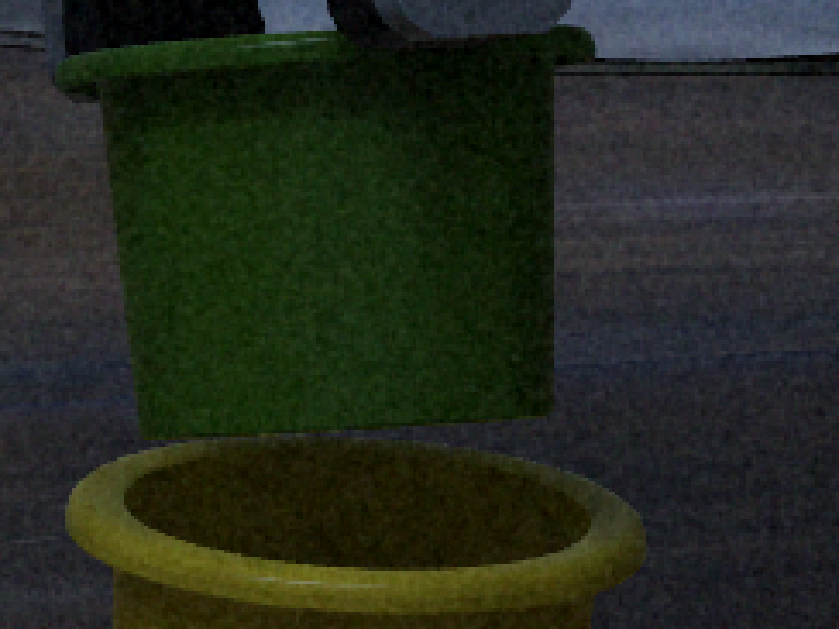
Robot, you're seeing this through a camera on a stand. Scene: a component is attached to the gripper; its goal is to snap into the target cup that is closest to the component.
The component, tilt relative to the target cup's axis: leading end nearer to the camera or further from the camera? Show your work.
If it were straight, the component would be seen about 76° from end-on
It's seen about 89° from end-on
Its rear end leans 89 - 76 = 13° further from the camera, so its leading end points nearer to the camera
Answer: nearer
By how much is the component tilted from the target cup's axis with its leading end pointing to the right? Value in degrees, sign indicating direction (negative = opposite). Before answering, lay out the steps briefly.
Leading end at (346, 427)
30 mm back along its center line: (328, 111)
If it were straight, that would be at (363, 116)
The difference has a component of 35.7 px to the left
At about 10.64 px/mm, that's 35.7 / 10.64 = 3.4 mm
Its rear end leans asin(3.4 / 30) = 7° that way, so its leading end points to the right
Answer: 7
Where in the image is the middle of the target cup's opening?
(357, 503)
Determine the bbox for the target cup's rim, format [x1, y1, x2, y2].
[122, 445, 591, 567]
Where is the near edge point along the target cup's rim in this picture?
(354, 566)
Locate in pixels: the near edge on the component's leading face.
(340, 431)
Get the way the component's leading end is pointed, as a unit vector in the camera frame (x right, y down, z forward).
[0.06, 1.00, -0.03]
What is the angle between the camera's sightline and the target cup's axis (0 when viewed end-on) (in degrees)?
75
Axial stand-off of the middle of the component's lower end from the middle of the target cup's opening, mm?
7.7 mm
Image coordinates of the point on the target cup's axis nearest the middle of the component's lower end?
(361, 425)
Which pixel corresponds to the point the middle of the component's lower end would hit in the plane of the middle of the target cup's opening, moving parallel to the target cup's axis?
(342, 506)
